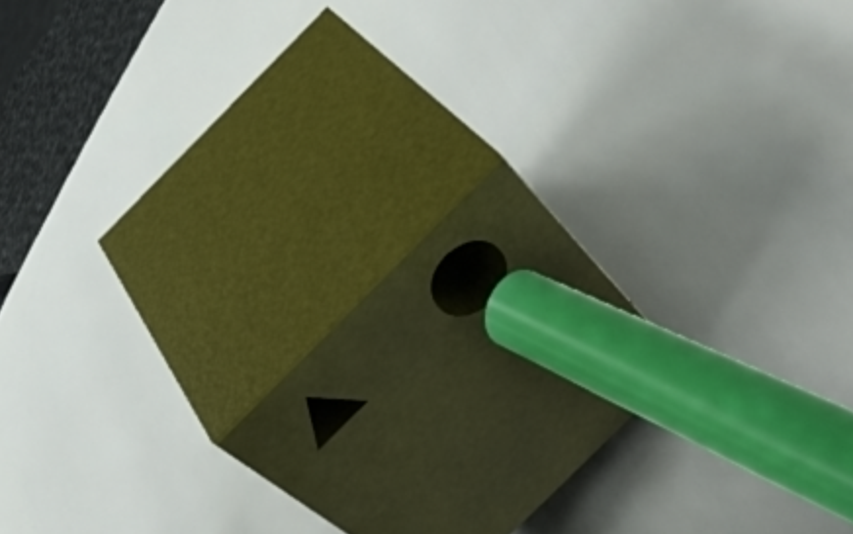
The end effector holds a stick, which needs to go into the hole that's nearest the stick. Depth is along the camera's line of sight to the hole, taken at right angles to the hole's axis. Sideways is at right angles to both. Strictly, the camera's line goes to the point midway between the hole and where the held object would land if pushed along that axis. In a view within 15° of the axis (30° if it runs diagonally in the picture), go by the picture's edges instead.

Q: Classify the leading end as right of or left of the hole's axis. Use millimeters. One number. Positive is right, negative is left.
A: +1.3
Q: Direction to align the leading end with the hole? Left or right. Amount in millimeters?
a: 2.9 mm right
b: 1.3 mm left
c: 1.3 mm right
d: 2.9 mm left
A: b
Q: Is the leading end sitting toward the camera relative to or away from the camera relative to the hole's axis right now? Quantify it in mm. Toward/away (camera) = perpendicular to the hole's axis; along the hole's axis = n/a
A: Toward, 1.2 mm
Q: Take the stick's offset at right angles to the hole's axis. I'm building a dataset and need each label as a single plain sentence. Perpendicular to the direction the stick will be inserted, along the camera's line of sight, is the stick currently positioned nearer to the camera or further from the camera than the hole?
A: It is positioned nearer to the camera.
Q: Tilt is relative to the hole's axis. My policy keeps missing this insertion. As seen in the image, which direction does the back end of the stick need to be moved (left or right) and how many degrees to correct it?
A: Left, 14 degrees
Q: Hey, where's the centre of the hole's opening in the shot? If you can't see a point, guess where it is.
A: (469, 278)
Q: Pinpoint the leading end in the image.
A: (515, 308)
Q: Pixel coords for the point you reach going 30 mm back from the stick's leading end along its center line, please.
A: (753, 421)
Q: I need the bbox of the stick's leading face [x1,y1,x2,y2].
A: [485, 269, 545, 345]
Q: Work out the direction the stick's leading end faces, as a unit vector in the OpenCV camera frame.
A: [-0.60, -0.32, 0.73]
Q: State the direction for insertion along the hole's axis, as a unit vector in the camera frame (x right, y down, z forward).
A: [-0.43, -0.50, 0.75]
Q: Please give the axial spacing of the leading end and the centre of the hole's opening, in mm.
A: 9.2 mm
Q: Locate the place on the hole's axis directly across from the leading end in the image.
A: (512, 323)
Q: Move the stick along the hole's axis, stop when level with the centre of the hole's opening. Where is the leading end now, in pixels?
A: (472, 264)
